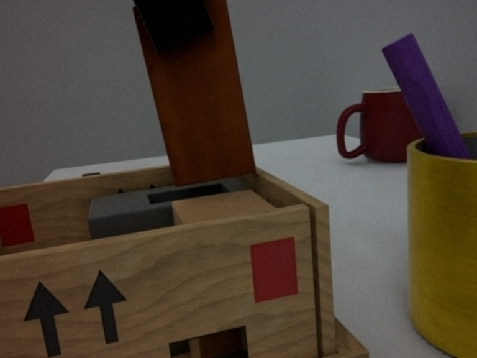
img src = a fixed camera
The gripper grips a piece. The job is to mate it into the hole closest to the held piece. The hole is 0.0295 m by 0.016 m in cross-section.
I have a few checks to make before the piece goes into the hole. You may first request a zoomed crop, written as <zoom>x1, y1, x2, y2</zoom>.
<zoom>80, 0, 370, 290</zoom>
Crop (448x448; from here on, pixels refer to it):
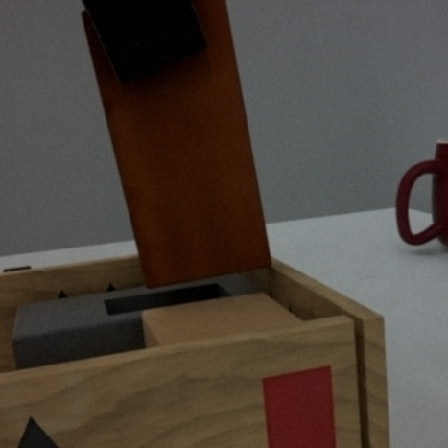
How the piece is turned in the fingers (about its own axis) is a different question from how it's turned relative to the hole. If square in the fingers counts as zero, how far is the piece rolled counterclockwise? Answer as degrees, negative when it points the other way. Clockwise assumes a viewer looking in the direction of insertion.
-10
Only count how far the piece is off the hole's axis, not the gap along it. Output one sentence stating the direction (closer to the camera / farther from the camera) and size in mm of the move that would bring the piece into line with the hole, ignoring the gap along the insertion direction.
Move it 8.9 mm farther from the camera.
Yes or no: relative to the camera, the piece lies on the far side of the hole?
No
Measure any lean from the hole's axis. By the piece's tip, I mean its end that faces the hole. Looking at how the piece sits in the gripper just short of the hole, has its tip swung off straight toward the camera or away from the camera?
Its tip has swung 5° away from the camera.
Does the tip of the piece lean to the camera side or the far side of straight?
It leans to the far side, by 5°.
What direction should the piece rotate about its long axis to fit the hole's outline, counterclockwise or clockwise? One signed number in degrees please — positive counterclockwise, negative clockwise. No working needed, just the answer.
14
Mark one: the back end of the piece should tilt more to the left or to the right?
right
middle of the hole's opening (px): (166,298)
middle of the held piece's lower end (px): (209,269)
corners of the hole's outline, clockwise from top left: (103,300), (217,282), (232,296), (108,315)
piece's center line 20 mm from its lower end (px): (192,184)
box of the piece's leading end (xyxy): [146, 249, 273, 291]
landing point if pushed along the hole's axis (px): (213,302)
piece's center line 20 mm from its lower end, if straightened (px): (200,182)
